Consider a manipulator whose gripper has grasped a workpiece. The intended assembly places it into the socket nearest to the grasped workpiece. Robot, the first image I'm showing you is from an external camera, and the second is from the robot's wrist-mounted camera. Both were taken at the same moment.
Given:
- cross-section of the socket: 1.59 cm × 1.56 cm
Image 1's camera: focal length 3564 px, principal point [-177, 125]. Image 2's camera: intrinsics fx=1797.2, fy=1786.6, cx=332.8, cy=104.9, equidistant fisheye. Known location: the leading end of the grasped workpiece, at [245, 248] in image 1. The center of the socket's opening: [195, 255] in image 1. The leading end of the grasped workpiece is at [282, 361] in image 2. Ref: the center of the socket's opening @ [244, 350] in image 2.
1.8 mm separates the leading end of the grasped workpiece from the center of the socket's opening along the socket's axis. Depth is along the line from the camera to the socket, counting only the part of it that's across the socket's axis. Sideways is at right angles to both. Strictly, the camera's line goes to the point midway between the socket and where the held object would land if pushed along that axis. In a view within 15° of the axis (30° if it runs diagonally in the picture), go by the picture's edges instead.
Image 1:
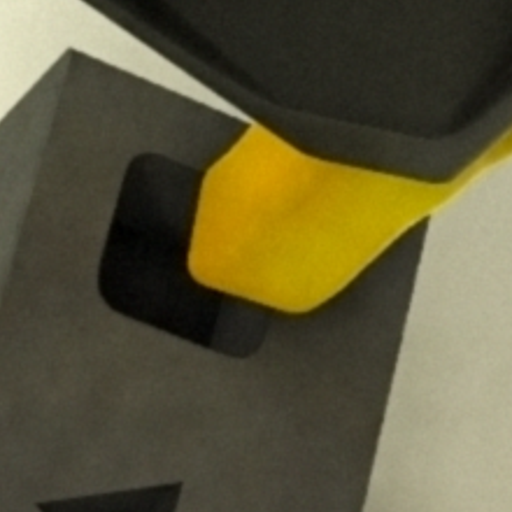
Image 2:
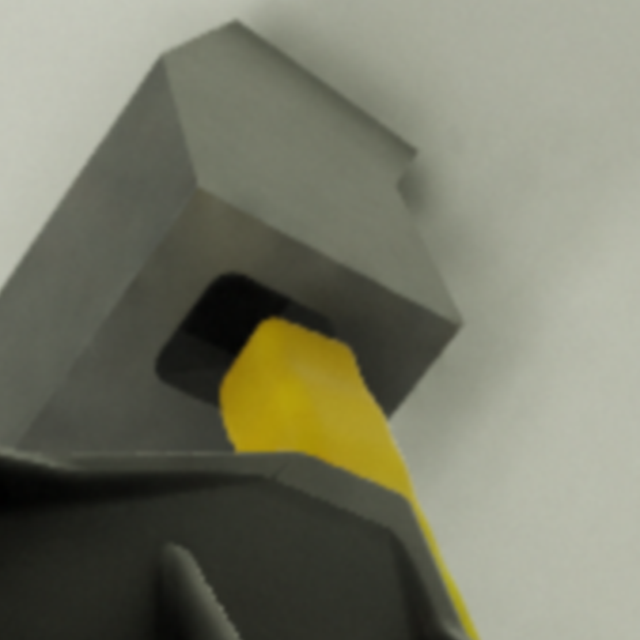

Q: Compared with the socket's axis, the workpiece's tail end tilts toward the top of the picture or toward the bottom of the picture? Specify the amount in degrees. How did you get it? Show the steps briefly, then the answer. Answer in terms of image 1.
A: Leading end at [245, 248]
10 mm back along its center line: [297, 207]
If it were straight, that would be at [295, 206]
The difference has a component of 1.4 px toward the bottom of the picture
At about 12.25 px/mm, that's 1.4 / 12.25 = 0.1 mm
Its tail end leans asin(0.1 / 10) = 1° that way, so its leading end points toward the top of the picture
Answer: down, 1 degree

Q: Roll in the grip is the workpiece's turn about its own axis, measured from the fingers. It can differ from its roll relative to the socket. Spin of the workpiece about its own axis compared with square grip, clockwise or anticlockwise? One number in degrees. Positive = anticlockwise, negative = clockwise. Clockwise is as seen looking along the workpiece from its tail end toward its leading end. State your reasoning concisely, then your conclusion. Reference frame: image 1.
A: Across its leading end, its midline runs from [186, 228] to [303, 267]
Square in the fingers, that would run from [186, 230] to [303, 266]
So it's rolled about 2° clockwise
Answer: -2

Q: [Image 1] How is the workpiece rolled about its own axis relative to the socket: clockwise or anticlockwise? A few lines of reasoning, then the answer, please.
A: Across its leading end, its midline runs from [186, 228] to [303, 267]
Matched to the socket, that would run from [188, 223] to [302, 272]
So it's rolled about 5° anticlockwise
Answer: anticlockwise

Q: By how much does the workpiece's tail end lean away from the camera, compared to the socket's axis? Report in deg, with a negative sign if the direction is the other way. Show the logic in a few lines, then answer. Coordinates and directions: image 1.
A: Leading end at [245, 248]
10 mm back along its center line: [297, 207]
If it were straight, that would be at [295, 206]
The difference has a component of 1.5 px further from the camera
At about 10.26 px/mm, that's 1.5 / 10.26 = 0.1 mm
Its tail end leans asin(0.1 / 10) = 1° that way, so its leading end points nearer to the camera
Answer: 1

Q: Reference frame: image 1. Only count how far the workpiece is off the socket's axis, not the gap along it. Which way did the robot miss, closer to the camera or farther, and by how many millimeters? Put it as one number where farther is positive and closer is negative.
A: +3.2 mm
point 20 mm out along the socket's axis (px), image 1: [294, 170]
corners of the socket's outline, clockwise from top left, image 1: [132, 141], [298, 211], [258, 370], [88, 300]
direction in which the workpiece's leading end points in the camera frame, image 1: [-0.32, 0.37, 0.87]
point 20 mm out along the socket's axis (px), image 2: [275, 456]
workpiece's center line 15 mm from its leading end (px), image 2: [310, 440]
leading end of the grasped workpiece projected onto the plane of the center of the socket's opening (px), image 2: [280, 352]
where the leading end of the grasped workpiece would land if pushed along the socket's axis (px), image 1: [237, 255]

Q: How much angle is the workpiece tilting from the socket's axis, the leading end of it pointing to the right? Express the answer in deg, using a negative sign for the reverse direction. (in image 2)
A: -1
